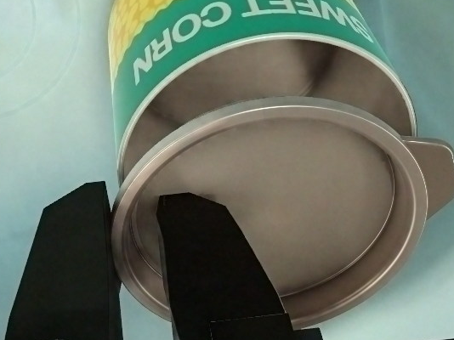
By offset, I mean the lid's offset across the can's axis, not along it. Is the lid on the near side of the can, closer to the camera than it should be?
No
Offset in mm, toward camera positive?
-7.6 mm
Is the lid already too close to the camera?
No
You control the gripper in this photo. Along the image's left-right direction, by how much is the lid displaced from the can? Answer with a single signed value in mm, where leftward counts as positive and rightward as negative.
+3.5 mm
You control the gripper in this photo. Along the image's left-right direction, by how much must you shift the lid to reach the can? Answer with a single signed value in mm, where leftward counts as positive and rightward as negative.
-3.5 mm
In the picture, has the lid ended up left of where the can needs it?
Yes
